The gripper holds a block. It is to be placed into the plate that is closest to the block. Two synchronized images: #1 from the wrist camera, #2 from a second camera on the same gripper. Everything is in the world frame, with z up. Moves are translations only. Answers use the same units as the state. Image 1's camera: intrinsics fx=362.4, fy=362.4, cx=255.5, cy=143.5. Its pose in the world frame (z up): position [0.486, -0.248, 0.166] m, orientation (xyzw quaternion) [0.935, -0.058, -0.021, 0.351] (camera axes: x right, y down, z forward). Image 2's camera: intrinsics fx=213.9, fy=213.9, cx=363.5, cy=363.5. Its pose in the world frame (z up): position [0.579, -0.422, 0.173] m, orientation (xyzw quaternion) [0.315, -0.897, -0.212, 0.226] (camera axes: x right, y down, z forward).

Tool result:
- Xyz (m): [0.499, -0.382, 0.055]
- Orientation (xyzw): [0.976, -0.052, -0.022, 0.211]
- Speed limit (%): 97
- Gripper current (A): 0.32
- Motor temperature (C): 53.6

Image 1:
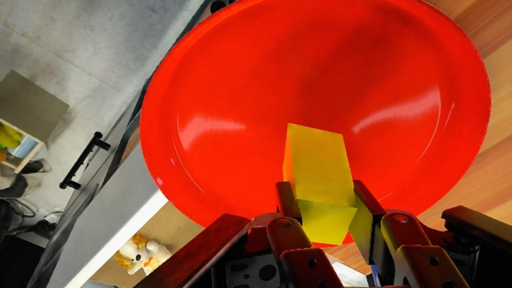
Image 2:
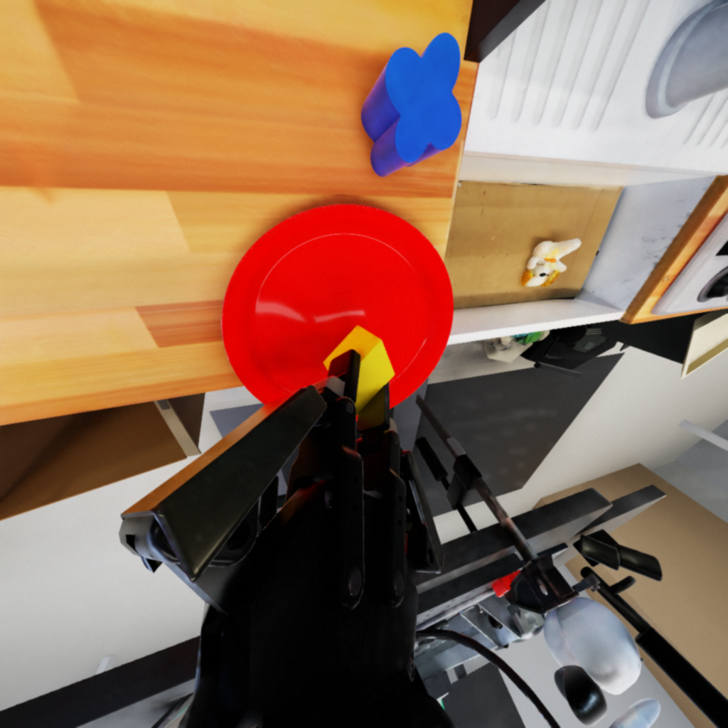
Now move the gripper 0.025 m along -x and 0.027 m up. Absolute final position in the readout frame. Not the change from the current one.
[0.474, -0.382, 0.082]
